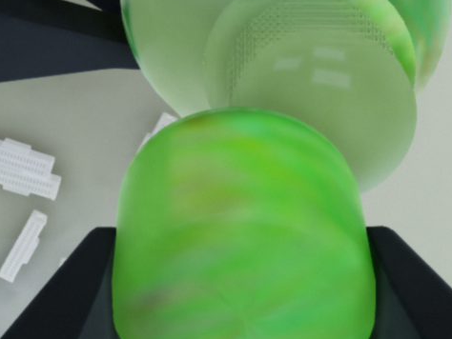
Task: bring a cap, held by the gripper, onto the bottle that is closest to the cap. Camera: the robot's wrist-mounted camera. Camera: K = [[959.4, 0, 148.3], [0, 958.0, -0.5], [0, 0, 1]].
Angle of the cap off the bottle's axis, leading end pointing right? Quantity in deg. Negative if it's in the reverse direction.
2
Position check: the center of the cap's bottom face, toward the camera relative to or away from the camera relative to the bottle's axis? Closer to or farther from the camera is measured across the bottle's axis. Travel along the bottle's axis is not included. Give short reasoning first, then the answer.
Leading end at (237, 203), bottle at (322, 119)
Gap along the axis ≈ 7.2 mm
Pushed straight on, it lands at (236, 178)
Its miss has a component of 45.9 px away from the camera
Scale that way ≈ 6.97 px/mm
Offset = 45.9 / 6.97 = 6.6 mm
Answer: Away
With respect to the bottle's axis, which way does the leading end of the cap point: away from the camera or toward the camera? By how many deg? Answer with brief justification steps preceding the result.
If it were straight, the cap would be seen about 28° from end-on
It's seen about 40° from end-on
Its back end leans 40 - 28 = 12° away from the camera, so its leading end points toward the camera
Answer: Toward, 12°
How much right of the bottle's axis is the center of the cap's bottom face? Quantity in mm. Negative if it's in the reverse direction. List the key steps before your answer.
Leading end at (237, 203), bottle at (322, 119)
Gap along the axis ≈ 7.2 mm
Pushed straight on, it lands at (236, 178)
Its miss has a component of 95.1 px left
Scale that way ≈ 7.64 px/mm
Offset = 95.1 / 7.64 = 12.4 mm
Answer: -12.4
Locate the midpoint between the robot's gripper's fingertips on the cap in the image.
(240, 266)
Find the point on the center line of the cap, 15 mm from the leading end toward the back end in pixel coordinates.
(241, 290)
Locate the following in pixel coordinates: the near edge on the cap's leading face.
(217, 105)
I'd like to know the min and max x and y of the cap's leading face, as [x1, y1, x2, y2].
[119, 105, 358, 291]
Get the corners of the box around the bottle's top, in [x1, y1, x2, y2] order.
[229, 30, 416, 202]
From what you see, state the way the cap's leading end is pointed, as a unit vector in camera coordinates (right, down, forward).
[0.05, -0.46, 0.88]
